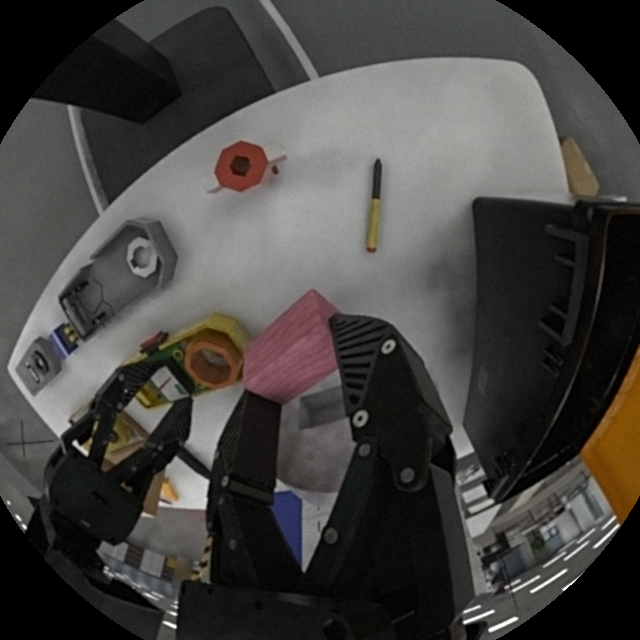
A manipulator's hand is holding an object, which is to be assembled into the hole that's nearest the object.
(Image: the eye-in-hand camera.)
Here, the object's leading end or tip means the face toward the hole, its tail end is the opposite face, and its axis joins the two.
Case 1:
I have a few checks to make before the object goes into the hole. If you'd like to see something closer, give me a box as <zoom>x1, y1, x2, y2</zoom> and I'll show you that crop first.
<zoom>230, 250, 440, 460</zoom>
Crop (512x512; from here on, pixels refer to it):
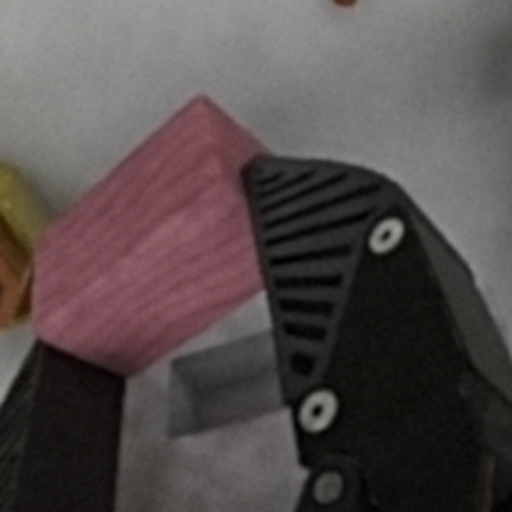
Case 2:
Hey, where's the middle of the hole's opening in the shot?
(267, 369)
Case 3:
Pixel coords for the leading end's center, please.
(208, 274)
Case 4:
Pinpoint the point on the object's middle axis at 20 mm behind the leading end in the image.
(153, 241)
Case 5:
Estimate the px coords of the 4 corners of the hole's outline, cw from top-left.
(169, 359), (358, 298), (385, 376), (166, 441)
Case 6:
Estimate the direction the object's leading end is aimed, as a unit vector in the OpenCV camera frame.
[0.66, 0.51, 0.56]
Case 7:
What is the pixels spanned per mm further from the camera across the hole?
2.3
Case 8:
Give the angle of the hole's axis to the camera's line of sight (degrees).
46
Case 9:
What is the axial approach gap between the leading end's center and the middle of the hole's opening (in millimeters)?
40.9
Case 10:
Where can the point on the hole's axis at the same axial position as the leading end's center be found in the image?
(217, 268)
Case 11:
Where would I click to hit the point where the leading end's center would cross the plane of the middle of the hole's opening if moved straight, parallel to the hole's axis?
(259, 374)
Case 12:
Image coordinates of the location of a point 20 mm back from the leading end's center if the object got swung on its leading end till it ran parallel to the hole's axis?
(177, 214)
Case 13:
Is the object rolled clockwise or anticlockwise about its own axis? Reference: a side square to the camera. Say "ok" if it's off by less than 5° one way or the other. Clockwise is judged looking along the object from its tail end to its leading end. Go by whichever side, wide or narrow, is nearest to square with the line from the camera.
Clockwise
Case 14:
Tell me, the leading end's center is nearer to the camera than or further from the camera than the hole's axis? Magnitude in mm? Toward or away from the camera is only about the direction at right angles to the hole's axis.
0.5 mm nearer
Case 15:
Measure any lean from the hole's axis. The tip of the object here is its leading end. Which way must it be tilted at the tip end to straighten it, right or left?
left
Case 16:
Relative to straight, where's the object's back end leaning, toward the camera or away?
It's leaning toward the camera.
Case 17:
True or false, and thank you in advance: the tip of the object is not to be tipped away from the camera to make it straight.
True
